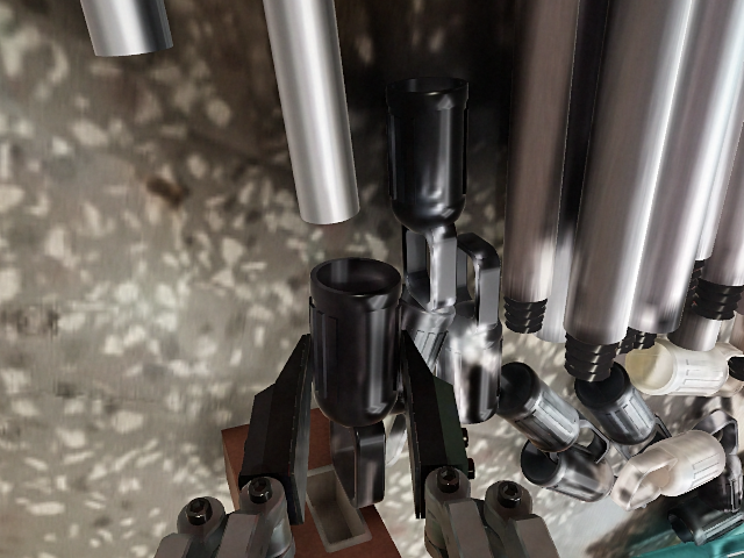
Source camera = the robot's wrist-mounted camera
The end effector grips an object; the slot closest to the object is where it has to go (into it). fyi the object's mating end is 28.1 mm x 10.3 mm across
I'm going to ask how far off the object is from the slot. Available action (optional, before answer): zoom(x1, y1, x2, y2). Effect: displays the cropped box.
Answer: zoom(160, 170, 530, 540)
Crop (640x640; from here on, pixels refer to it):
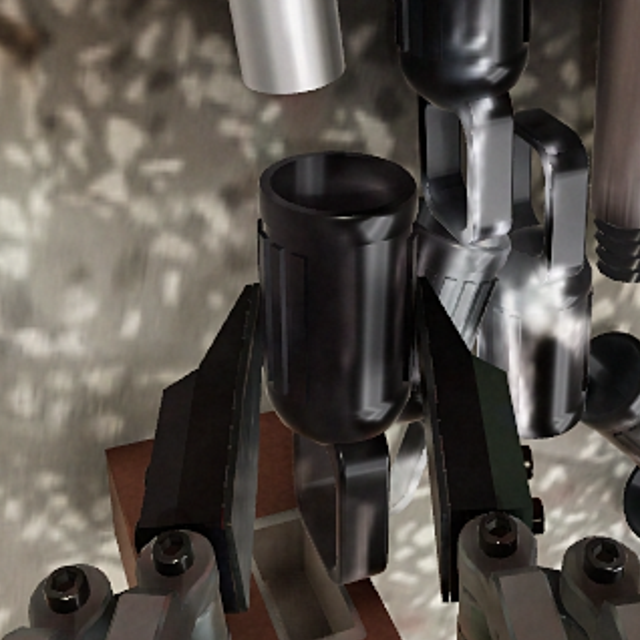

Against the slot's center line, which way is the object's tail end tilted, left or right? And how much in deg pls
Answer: right, 1 deg

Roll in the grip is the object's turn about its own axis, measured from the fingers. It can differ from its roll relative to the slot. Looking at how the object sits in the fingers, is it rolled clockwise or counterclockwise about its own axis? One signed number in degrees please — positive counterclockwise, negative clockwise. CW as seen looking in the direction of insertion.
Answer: 21

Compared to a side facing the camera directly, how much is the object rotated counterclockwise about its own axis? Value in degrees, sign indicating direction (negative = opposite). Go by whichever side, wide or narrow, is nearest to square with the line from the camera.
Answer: 23

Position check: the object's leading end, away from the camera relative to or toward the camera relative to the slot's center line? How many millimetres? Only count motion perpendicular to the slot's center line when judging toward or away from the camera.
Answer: away, 3 mm

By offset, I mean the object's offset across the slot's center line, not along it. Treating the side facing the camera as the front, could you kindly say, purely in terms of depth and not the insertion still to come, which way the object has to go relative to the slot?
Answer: Toward the front

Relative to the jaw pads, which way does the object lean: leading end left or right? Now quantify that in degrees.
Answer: left, 5 deg

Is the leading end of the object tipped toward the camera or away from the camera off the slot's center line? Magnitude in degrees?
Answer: toward, 1 deg

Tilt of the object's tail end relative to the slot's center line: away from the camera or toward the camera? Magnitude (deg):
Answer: away, 1 deg

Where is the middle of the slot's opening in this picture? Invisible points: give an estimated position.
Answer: (297,577)

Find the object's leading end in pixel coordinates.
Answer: (338,547)

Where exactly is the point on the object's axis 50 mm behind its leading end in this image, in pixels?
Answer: (345,341)

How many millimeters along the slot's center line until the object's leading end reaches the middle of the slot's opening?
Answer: 5 mm

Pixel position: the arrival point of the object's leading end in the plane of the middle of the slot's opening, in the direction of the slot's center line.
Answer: (338,564)
